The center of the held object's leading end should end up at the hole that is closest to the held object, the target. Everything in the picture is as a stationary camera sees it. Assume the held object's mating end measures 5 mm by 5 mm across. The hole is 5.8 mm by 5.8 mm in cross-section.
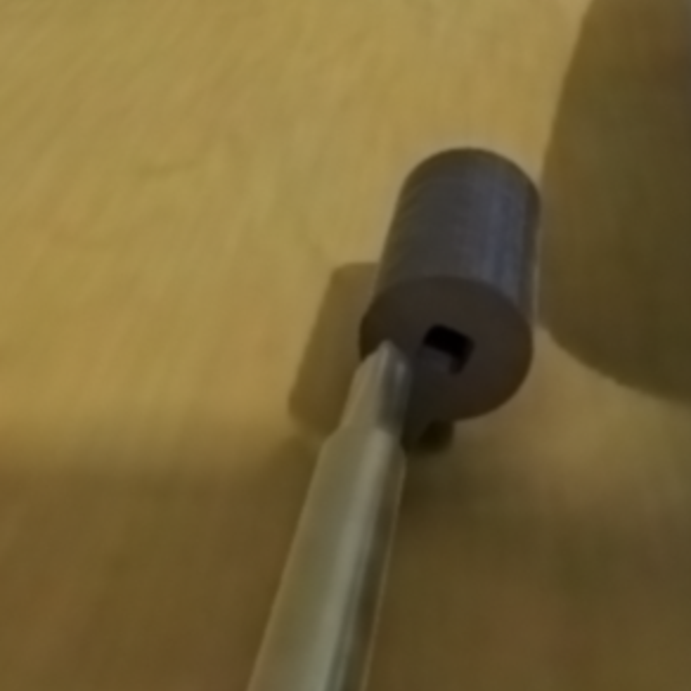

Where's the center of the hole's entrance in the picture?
x=445, y=350
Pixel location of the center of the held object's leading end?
x=390, y=347
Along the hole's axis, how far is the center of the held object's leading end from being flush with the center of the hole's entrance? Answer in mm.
7 mm
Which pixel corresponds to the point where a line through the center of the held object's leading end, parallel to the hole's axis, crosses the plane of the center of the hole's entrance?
x=398, y=312
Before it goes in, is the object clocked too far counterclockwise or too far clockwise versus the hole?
clockwise
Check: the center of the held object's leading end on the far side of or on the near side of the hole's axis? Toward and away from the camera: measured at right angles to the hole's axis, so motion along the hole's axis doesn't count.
near side
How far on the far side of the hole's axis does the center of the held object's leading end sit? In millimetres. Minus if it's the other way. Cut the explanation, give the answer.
-4
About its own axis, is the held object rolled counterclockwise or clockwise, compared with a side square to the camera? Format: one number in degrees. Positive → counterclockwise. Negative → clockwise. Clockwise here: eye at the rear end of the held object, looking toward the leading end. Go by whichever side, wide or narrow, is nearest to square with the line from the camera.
-29
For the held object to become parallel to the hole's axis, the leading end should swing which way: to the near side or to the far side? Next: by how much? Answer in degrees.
near side, 9°
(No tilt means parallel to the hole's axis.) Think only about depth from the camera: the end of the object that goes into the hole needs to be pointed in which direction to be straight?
Toward the camera
